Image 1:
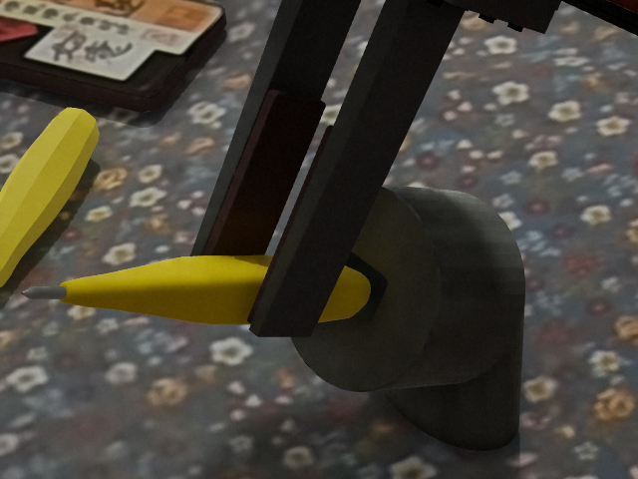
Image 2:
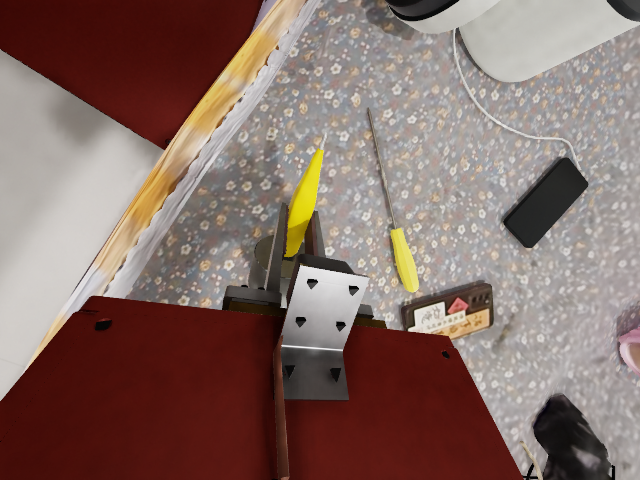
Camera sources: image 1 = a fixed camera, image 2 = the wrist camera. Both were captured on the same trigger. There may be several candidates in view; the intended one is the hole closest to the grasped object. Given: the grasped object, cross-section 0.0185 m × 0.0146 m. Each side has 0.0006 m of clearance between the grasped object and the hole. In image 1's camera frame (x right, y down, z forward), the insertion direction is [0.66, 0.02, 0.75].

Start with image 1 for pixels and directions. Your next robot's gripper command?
Roll the grasped object 10 degrees clockwise, as seen from its rear end. Then slide it straight in.

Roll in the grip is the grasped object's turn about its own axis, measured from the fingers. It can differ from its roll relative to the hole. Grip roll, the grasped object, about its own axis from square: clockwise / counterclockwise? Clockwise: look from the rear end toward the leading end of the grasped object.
Counterclockwise
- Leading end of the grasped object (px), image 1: (352, 287)
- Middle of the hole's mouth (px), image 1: (355, 287)
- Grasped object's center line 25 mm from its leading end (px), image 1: (292, 288)
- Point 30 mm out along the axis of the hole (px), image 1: (282, 287)
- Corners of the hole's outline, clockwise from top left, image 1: (343, 245), (390, 280), (367, 329), (321, 293)
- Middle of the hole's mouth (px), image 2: (286, 254)
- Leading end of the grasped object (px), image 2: (286, 253)
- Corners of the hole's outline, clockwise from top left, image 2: (276, 246), (296, 251), (295, 262), (275, 258)
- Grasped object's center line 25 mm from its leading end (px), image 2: (292, 233)
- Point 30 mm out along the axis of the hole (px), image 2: (294, 230)
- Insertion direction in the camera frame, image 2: [-0.33, 0.74, 0.59]
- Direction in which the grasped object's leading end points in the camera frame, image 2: [-0.32, 0.75, 0.58]
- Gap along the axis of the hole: 1.3 mm
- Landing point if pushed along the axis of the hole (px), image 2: (285, 254)
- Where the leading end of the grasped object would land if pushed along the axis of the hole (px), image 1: (355, 287)
